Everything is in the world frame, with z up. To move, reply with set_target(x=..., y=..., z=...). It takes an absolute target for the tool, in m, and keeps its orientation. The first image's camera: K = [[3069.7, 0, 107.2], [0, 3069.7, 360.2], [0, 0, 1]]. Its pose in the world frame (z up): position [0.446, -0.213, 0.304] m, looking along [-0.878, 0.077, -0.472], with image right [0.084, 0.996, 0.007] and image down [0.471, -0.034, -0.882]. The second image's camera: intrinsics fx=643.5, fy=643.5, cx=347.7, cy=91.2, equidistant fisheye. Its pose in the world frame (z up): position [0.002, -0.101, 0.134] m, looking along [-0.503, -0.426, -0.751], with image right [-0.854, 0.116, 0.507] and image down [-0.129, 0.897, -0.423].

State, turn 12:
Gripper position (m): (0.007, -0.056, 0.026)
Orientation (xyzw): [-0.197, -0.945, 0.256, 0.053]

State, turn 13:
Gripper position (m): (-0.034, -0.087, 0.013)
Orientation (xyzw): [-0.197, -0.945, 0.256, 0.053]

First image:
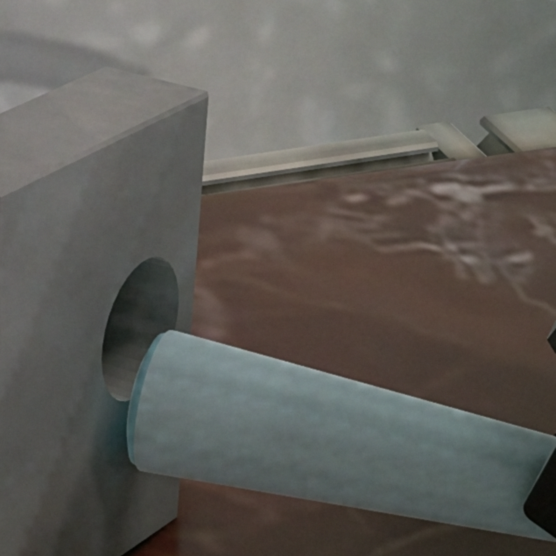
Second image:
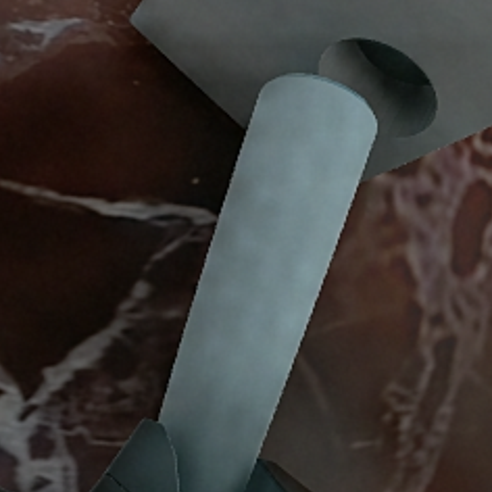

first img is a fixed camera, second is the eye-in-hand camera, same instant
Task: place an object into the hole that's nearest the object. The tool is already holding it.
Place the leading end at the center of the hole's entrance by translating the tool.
set_target(x=-0.042, y=-0.086, z=0.023)

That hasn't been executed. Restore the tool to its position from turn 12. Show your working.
Now at (-0.034, -0.087, 0.013)
Move by (0.041, 0.031, 0.013)
x: -0.034 + 0.041 = 0.007
y: -0.087 + 0.031 = -0.056
z: 0.013 + 0.013 = 0.026
=> set_target(x=0.007, y=-0.056, z=0.026)

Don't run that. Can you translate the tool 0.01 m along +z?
set_target(x=-0.034, y=-0.087, z=0.023)

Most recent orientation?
[-0.197, -0.945, 0.256, 0.053]
